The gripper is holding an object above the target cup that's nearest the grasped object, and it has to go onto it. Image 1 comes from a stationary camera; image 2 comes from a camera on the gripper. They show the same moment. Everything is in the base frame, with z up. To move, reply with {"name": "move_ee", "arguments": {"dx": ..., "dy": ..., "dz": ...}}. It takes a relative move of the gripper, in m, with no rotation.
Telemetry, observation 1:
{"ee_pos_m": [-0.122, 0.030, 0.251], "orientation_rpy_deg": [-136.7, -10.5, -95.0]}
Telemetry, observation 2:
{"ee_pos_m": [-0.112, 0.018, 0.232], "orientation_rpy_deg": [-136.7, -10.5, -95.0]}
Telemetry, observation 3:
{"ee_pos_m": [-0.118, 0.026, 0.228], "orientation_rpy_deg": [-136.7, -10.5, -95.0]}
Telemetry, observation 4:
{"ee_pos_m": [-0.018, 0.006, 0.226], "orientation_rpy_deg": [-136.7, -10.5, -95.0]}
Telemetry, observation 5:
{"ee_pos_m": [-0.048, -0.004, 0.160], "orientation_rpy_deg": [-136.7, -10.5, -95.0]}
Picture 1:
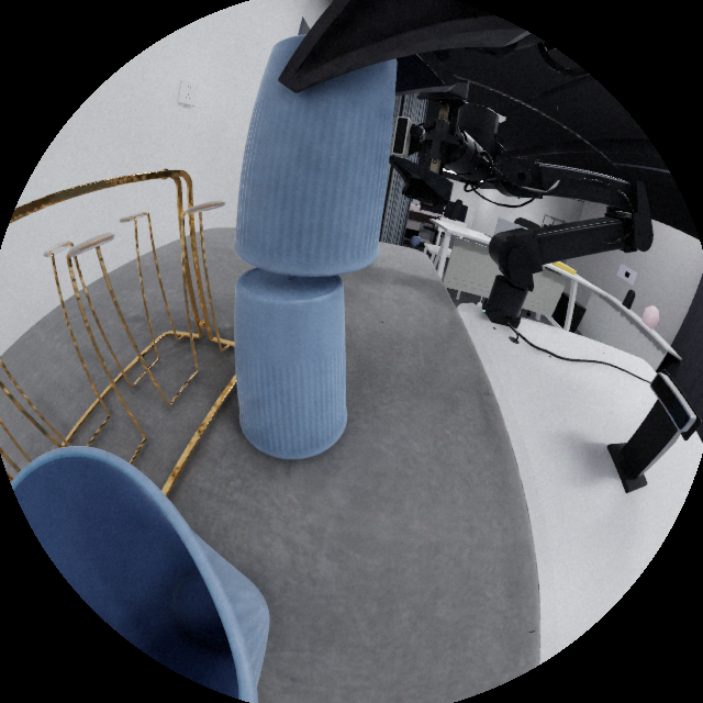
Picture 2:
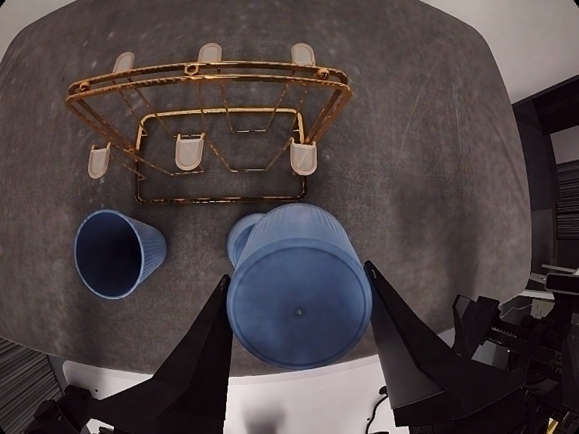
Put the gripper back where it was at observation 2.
{"name": "move_ee", "arguments": {"dx": -0.064, "dy": 0.022, "dz": 0.072}}

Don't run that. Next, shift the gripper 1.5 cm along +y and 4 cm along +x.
{"name": "move_ee", "arguments": {"dx": 0.040, "dy": 0.015, "dz": 0.000}}
